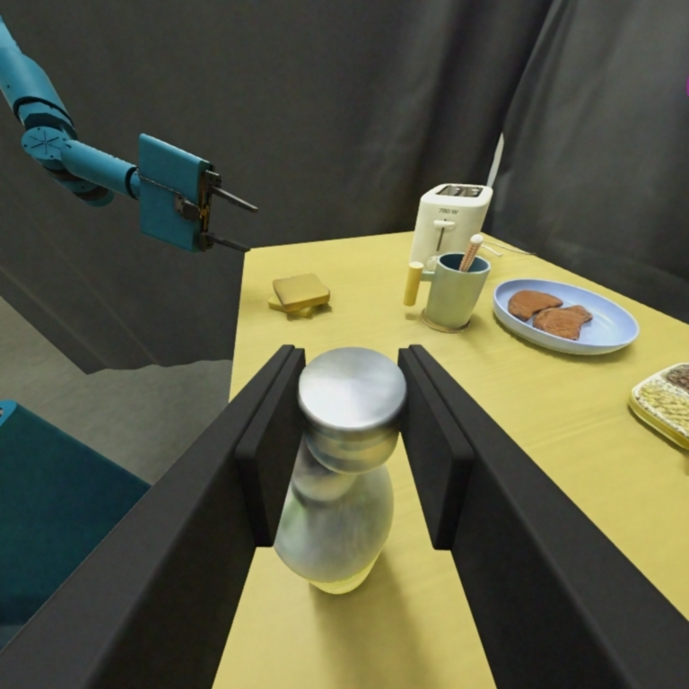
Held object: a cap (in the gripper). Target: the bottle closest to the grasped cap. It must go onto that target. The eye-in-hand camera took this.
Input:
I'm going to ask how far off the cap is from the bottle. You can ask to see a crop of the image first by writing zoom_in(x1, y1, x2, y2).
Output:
zoom_in(240, 260, 490, 510)
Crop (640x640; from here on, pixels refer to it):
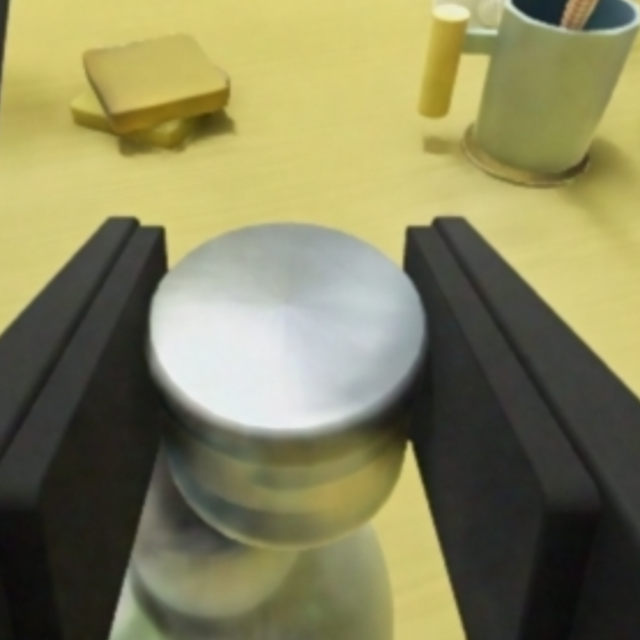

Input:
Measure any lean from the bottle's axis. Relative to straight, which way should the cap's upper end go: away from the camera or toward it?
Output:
Its upper end should go toward the camera.

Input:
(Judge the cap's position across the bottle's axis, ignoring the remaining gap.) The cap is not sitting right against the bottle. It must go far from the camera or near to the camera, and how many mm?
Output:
Far from the camera, by 2.6 mm.

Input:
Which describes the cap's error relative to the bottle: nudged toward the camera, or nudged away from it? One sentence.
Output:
It's nudged toward the camera.
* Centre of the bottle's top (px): (204, 451)
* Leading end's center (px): (285, 431)
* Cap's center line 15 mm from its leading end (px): (285, 352)
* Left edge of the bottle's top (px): (101, 462)
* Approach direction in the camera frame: [0.02, 0.74, 0.67]
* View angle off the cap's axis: 33°
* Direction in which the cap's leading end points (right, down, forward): [0.02, 0.79, 0.61]
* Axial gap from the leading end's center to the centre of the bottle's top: 7.7 mm
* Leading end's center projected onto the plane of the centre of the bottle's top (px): (285, 461)
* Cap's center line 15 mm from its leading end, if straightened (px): (286, 360)
